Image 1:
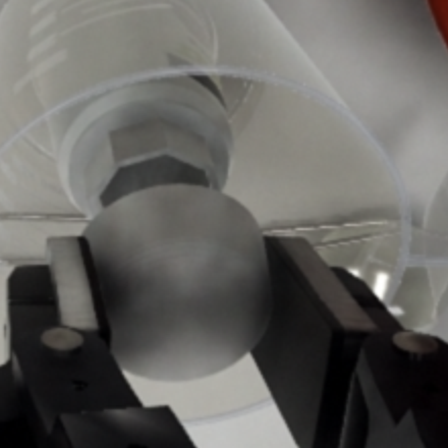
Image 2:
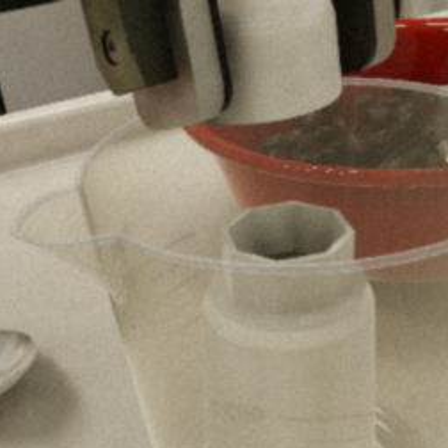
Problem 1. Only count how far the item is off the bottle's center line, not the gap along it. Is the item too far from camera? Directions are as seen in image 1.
No
